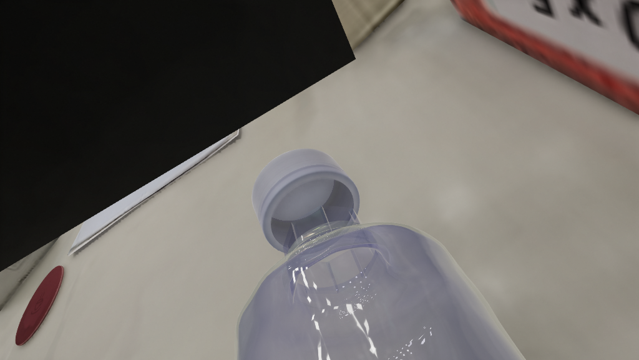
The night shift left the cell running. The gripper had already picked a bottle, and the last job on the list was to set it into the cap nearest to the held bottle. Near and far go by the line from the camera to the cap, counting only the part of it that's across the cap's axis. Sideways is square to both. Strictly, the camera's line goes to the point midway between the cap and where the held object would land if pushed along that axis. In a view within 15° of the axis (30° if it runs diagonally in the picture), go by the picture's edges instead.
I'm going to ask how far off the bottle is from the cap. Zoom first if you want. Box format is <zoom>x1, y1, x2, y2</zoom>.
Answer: <zoom>210, 80, 480, 350</zoom>
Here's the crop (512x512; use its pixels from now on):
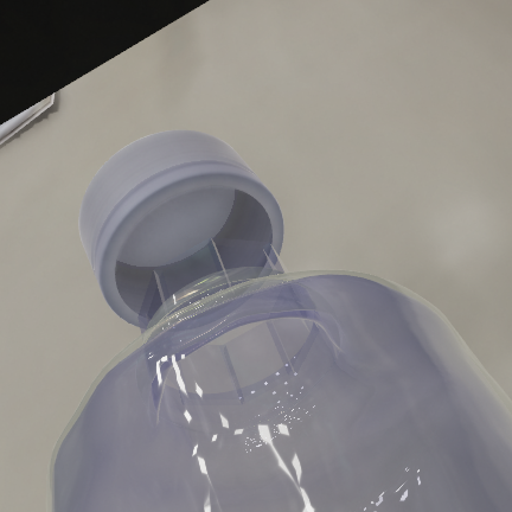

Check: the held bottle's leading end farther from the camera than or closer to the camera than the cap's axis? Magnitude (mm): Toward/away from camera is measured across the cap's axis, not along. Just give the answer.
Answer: 7 mm farther

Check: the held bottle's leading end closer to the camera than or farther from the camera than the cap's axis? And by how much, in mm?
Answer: 7 mm farther
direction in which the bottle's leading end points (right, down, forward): [-0.24, -0.58, 0.78]
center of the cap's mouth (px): (196, 257)
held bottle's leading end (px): (216, 297)

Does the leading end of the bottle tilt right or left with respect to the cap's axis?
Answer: right
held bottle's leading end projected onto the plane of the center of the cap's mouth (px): (210, 286)
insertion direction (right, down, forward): [-0.38, -0.52, 0.77]
